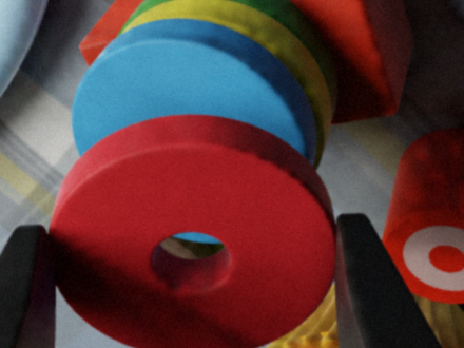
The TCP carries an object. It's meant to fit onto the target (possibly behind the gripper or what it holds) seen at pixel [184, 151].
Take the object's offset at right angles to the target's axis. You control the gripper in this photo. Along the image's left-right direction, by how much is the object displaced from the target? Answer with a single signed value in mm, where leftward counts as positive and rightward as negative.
-7.1 mm
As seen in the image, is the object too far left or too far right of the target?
Too far right
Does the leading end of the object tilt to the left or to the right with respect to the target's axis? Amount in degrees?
Left, 15 degrees
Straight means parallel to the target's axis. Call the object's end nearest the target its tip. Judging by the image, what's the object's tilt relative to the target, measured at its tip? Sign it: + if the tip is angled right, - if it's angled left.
-15°
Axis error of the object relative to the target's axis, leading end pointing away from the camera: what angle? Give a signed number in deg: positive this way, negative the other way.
+8
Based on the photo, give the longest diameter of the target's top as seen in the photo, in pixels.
250 px
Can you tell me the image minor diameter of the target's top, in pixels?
190 px
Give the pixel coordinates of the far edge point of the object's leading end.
(150, 319)
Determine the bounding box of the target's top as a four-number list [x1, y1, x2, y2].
[69, 39, 308, 244]
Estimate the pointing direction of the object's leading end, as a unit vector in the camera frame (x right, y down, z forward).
[0.04, -0.63, 0.78]
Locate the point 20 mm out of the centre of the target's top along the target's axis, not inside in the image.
(145, 224)
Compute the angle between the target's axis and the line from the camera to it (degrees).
41 degrees
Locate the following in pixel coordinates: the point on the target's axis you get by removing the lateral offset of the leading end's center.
(148, 219)
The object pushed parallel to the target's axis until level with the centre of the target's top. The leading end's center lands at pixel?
(225, 160)
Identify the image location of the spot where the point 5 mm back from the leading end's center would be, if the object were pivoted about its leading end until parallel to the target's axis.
(183, 250)
